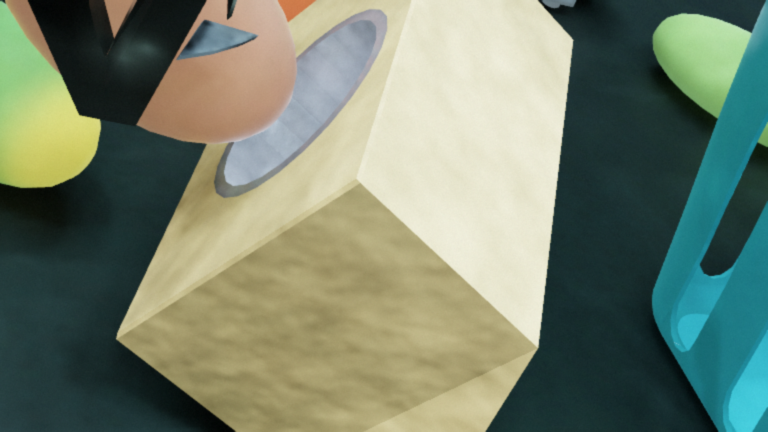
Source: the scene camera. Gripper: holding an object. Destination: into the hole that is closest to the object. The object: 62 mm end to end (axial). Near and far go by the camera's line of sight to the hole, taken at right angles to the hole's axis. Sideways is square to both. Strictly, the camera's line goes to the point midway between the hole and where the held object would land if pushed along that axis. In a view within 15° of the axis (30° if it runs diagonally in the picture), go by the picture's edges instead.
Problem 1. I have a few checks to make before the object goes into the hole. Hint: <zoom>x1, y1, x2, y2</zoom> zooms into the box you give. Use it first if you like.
<zoom>50, 0, 430, 380</zoom>
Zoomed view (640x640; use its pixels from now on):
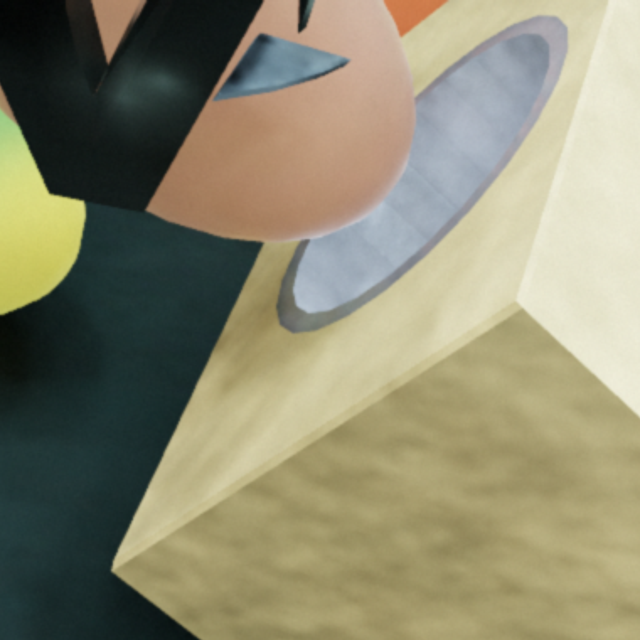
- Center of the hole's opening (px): (418, 170)
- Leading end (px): (387, 192)
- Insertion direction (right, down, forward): [0.68, 0.63, 0.38]
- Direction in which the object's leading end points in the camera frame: [0.73, 0.59, 0.34]
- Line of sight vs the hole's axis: 74.0 deg
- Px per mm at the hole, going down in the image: 8.6
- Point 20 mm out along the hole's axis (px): (292, 51)
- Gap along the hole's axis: 2.8 mm
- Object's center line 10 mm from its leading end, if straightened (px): (323, 132)
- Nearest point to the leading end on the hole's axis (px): (401, 153)
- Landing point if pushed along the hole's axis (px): (405, 208)
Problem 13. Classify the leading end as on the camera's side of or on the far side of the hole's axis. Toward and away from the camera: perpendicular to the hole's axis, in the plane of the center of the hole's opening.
Camera's side
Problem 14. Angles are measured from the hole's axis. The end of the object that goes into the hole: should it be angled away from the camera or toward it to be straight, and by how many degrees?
Away from the camera, 2.5°
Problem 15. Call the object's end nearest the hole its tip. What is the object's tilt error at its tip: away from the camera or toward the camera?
The tip is off by 2.5° toward the camera.
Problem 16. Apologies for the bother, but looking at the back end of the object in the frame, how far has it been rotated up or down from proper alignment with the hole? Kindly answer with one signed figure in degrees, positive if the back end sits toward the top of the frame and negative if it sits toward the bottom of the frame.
-3.8°
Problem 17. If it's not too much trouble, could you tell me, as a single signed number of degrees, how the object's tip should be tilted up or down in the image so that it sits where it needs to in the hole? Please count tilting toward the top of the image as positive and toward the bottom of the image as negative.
-3.8°
